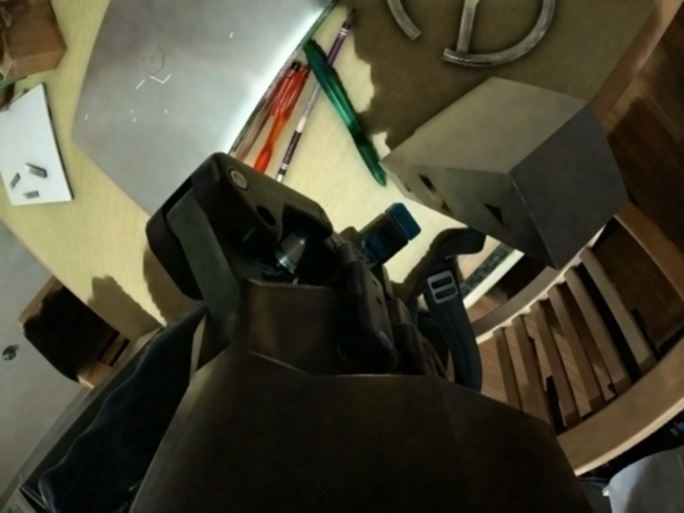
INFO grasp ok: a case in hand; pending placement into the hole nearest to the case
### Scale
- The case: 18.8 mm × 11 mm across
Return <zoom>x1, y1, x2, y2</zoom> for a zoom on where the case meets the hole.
<zoom>340, 140, 470, 270</zoom>
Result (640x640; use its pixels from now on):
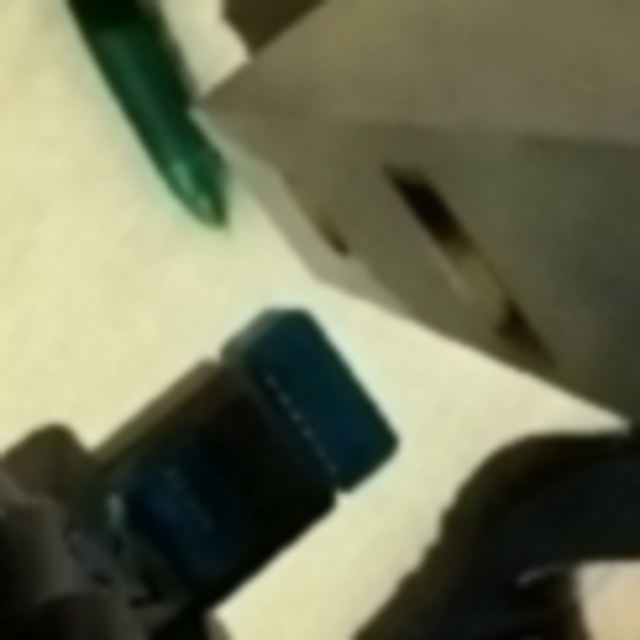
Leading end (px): (341,372)
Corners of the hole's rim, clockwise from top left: (390,178), (430,185), (548,355), (501,335)
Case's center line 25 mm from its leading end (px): (156,525)
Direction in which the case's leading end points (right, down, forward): [0.77, -0.64, 0.04]
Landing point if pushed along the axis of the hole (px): (471,268)
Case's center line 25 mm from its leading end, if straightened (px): (152,522)
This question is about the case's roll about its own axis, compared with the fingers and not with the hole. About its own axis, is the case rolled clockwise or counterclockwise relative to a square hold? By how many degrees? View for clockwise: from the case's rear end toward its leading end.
Counterclockwise, 0.8 degrees
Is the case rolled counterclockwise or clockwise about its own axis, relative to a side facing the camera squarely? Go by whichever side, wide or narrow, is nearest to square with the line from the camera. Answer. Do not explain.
Clockwise
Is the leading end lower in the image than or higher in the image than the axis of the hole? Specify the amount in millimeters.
Lower, 1 mm
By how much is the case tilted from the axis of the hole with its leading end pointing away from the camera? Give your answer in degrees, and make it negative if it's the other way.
+8.8
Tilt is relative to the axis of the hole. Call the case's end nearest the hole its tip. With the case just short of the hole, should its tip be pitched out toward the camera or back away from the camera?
Out toward the camera
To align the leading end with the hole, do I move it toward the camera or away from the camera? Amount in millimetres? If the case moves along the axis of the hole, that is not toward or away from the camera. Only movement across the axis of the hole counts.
Hard to tell from this view: somewhere between 5 mm toward and 6 mm away. I'd look again from closer, or from another side.
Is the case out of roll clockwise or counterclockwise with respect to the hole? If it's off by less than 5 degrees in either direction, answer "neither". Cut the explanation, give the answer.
neither
